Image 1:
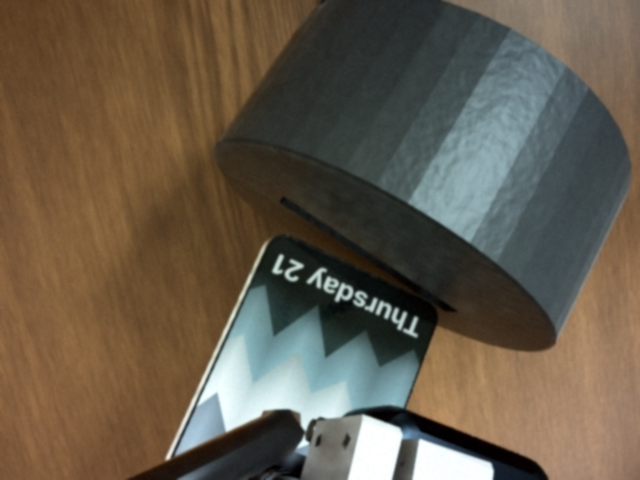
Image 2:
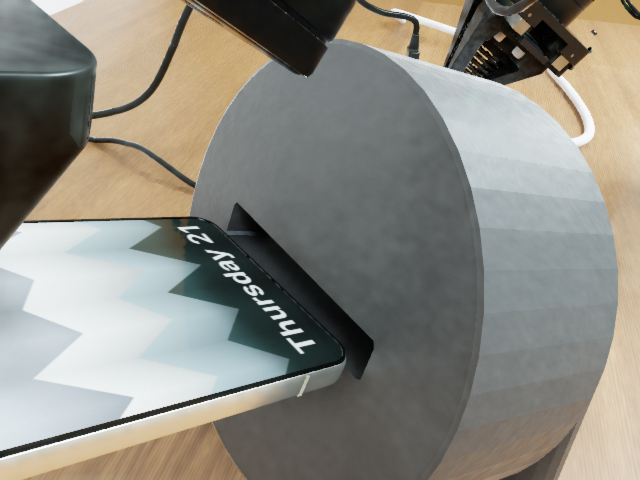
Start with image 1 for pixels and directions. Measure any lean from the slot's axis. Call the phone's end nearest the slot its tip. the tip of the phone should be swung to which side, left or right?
right

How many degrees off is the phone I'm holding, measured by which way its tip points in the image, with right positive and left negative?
-8°

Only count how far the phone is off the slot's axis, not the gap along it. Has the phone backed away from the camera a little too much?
Yes

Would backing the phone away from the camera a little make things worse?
Yes

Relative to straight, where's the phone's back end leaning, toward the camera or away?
It's leaning away from the camera.

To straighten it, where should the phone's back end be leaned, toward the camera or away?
It should be leaned toward the camera.

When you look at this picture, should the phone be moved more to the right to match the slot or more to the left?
right
